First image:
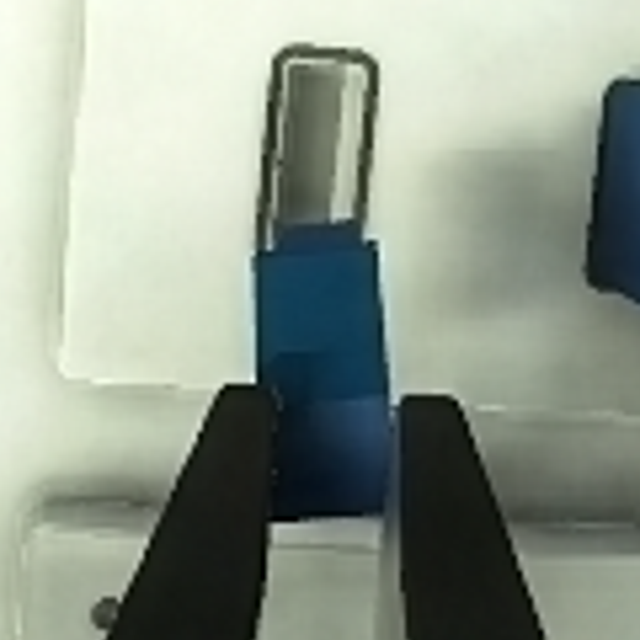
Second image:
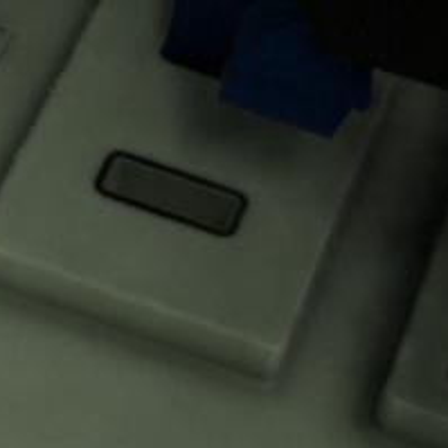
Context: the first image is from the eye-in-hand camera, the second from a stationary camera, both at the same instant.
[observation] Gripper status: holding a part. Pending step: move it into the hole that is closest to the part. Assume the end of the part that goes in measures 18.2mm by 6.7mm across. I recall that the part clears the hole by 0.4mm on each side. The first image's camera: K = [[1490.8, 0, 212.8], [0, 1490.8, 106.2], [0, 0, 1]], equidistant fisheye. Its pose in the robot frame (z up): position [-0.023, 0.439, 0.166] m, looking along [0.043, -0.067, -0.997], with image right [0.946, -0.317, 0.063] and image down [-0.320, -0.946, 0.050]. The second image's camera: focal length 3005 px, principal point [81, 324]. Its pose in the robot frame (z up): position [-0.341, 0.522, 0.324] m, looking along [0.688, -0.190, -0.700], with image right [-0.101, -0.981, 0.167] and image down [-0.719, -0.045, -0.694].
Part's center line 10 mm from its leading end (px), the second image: [302, 62]
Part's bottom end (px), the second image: [276, 103]

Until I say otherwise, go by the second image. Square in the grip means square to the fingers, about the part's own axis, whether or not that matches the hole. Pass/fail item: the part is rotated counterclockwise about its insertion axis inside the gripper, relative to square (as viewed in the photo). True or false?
True
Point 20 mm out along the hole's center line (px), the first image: [346, 179]
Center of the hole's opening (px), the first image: [317, 160]
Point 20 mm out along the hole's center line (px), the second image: [196, 96]

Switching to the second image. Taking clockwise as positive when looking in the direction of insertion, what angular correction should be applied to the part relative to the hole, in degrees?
12.3°
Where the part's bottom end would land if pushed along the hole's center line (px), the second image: [242, 223]
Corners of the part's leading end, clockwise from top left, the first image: [277, 226], [356, 218], [375, 410], [299, 416]

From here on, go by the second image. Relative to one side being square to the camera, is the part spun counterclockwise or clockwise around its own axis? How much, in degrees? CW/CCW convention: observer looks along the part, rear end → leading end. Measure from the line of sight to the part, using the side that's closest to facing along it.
Counterclockwise, 19.0°

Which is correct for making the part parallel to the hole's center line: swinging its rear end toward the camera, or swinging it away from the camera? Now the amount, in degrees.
Away, 7.8°

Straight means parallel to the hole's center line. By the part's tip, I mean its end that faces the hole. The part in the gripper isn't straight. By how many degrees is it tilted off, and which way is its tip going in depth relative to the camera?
7.8°, tip away from the camera
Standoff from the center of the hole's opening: 24.8 mm

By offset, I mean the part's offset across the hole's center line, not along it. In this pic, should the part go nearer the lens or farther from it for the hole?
Farther
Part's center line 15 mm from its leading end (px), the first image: [328, 395]

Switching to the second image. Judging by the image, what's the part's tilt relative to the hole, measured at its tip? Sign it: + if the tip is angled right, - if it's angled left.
-11.7°

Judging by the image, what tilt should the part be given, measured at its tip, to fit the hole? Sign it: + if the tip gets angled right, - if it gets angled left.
11.7°
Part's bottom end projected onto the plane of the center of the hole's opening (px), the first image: [294, 274]
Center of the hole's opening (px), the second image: [171, 193]
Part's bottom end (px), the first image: [327, 320]

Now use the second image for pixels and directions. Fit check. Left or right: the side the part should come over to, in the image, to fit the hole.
Left

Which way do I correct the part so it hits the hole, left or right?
left

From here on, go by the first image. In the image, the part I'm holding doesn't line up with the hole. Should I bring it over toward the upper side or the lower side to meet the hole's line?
upper

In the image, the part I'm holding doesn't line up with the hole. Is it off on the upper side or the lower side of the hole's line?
lower
